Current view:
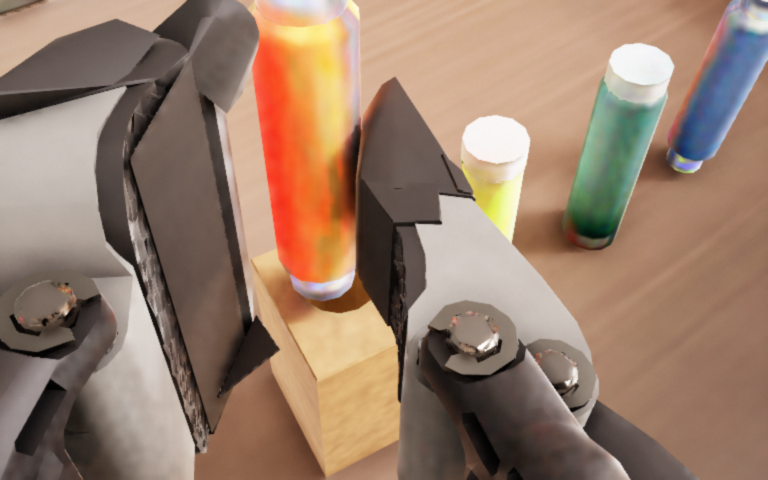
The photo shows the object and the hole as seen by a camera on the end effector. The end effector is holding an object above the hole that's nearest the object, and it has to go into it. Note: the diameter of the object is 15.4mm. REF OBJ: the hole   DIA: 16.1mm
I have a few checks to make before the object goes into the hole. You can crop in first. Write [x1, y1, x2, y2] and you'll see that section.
[110, 0, 510, 400]
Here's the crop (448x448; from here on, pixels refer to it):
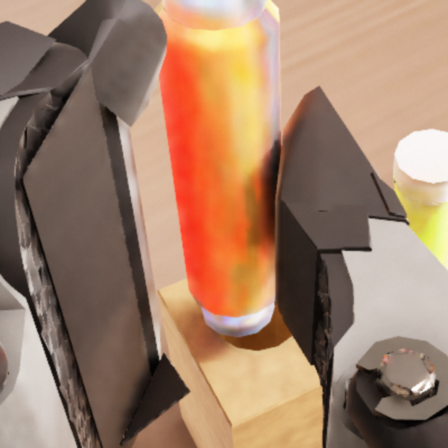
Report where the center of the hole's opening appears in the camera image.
(256, 311)
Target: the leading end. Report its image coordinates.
(238, 308)
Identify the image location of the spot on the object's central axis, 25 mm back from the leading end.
(229, 199)
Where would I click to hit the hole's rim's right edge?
(302, 308)
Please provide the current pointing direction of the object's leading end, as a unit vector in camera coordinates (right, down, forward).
[-0.01, 0.67, 0.74]
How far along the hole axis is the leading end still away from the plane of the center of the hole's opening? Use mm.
5.7 mm
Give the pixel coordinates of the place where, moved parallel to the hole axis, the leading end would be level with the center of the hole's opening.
(239, 327)
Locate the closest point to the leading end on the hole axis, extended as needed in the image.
(255, 292)
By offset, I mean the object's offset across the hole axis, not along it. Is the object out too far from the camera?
No
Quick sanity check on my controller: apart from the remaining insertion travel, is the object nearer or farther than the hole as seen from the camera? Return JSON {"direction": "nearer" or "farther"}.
{"direction": "nearer"}
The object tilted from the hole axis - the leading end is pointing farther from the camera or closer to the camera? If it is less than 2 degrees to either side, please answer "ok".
closer
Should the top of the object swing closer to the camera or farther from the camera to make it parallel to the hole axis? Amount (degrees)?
5 degrees closer
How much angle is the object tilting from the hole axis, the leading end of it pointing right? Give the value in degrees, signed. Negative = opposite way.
0
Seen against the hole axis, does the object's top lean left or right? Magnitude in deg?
0 degrees
